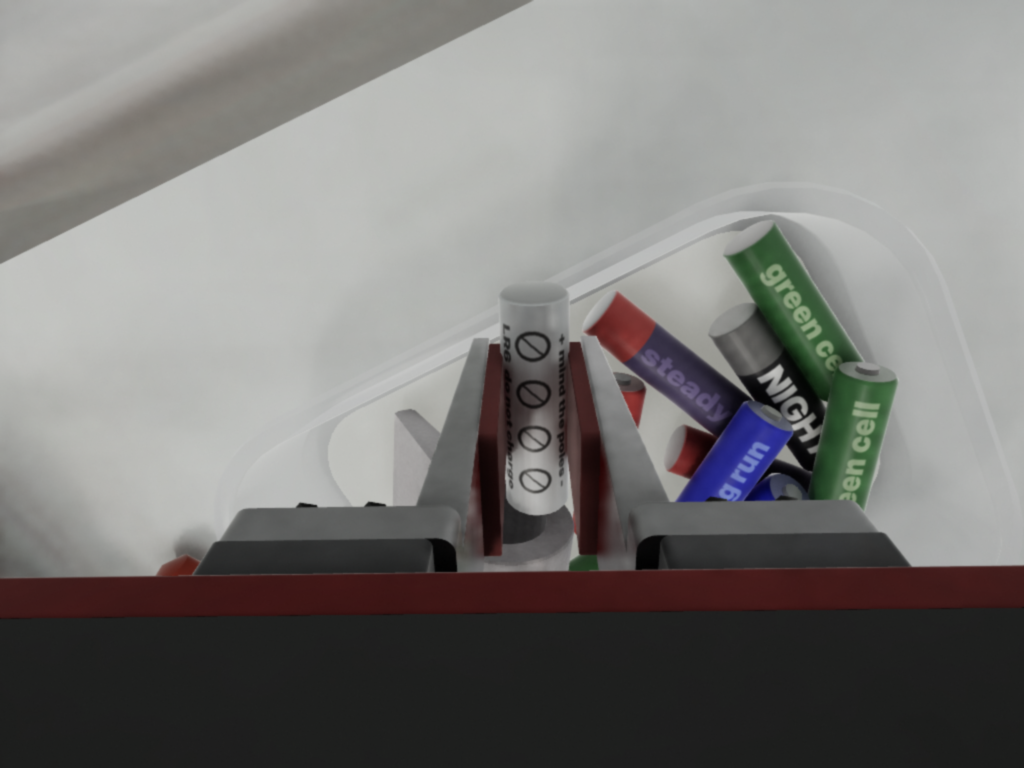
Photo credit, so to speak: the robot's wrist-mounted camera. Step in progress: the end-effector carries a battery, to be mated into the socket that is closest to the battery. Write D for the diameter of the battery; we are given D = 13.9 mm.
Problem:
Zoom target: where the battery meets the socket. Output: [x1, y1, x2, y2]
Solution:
[390, 290, 690, 590]
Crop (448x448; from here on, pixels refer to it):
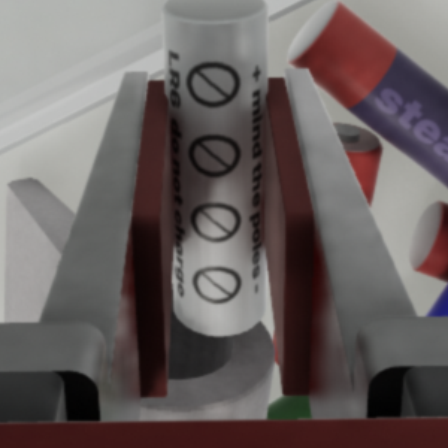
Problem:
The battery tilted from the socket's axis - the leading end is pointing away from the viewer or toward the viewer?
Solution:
away
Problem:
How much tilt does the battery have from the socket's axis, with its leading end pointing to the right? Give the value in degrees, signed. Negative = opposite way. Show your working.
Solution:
Leading end at (220, 318)
50 mm back along its center line: (214, 2)
If it were straight, that would be at (258, 0)
The difference has a component of 43.9 px to the left
At about 7.64 px/mm, that's 43.9 / 7.64 = 5.7 mm
Its tail end leans asin(5.7 / 50) = 7° that way, so its leading end points to the right
Answer: 7
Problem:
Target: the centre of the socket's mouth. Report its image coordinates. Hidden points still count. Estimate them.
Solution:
(170, 339)
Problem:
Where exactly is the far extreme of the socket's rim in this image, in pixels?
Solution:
(175, 303)
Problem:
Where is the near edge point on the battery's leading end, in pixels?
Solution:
(218, 344)
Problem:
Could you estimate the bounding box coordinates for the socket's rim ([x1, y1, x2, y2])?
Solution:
[105, 302, 234, 379]
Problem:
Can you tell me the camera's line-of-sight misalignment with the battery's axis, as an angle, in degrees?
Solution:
54°
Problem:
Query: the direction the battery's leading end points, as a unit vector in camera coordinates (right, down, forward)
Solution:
[0.03, 0.90, 0.44]
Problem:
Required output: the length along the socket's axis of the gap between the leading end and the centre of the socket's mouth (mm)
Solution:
4.5 mm
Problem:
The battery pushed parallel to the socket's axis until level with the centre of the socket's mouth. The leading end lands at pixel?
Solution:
(217, 343)
